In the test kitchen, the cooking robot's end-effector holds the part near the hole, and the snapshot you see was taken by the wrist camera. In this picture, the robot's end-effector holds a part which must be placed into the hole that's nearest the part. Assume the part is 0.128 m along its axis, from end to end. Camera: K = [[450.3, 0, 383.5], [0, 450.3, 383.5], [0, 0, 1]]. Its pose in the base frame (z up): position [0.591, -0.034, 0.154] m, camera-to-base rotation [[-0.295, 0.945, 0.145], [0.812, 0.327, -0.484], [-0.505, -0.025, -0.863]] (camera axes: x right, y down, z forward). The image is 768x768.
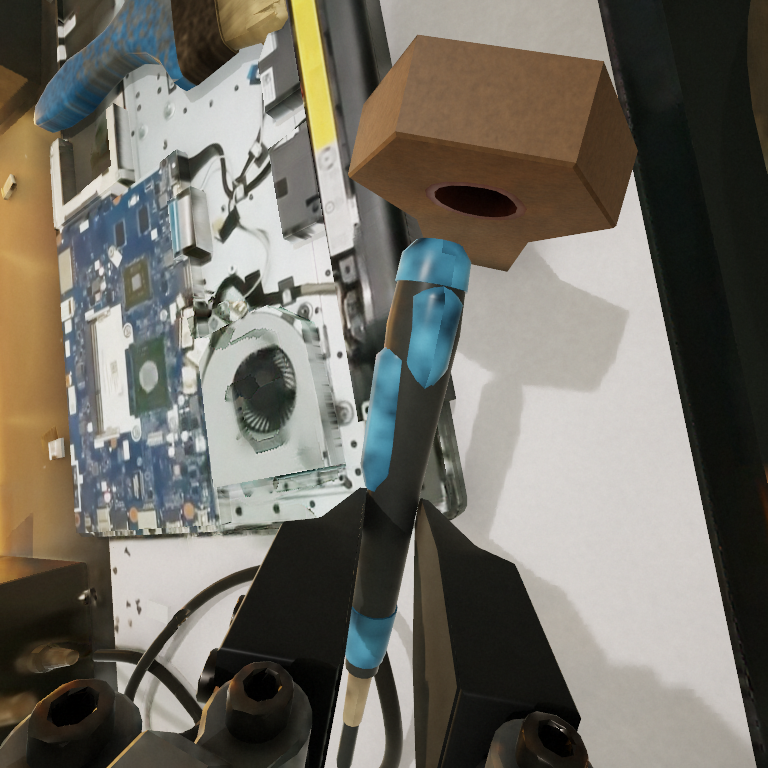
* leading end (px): x=439, y=244
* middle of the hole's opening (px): x=475, y=202
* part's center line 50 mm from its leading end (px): x=397, y=471
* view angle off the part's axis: 79°
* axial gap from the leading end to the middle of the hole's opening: 9.8 mm
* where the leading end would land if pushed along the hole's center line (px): x=451, y=196
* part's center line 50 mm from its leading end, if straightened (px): x=383, y=469
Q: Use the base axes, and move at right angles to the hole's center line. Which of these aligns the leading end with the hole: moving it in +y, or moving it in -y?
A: +y
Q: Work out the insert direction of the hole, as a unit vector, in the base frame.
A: [-1.00, -0.08, 0.00]
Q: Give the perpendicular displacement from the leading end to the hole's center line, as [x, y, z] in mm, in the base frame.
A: [-0.4, 4.7, -2.4]
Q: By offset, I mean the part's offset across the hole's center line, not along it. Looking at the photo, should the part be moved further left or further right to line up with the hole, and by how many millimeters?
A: Further right, 5.2 mm
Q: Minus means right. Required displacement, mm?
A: -5.2 mm
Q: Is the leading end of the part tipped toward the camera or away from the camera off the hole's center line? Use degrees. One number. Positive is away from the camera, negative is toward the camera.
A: -1
